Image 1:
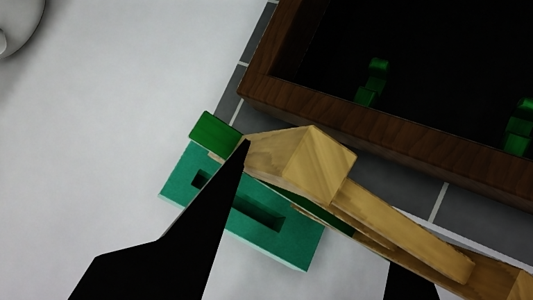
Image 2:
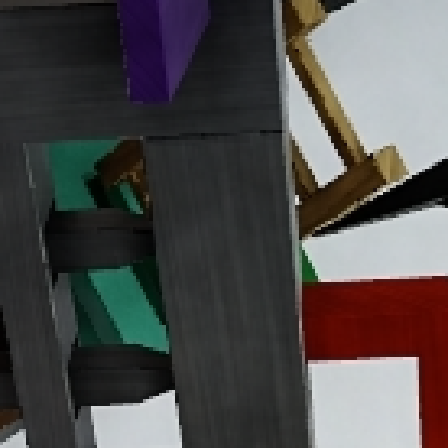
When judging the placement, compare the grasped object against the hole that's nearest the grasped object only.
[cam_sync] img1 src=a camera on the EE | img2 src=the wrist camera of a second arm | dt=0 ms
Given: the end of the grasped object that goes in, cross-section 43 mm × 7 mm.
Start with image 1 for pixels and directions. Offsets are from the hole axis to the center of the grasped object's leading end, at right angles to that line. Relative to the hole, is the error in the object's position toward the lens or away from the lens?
Away from the lens
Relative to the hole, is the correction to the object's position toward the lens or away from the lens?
Toward the lens
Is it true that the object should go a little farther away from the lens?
No
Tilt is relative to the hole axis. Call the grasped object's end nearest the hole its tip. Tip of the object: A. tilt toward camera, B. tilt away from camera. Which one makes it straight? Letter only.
A
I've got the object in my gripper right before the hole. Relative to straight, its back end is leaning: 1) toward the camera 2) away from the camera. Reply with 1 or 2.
1
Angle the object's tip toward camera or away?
toward
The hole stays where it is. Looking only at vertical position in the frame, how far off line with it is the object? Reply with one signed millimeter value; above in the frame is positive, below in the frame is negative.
+6.2 mm
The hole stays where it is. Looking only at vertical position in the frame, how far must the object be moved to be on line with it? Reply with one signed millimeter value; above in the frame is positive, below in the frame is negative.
-6.2 mm
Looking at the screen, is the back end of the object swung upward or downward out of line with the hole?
downward
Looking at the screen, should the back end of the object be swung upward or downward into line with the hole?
upward
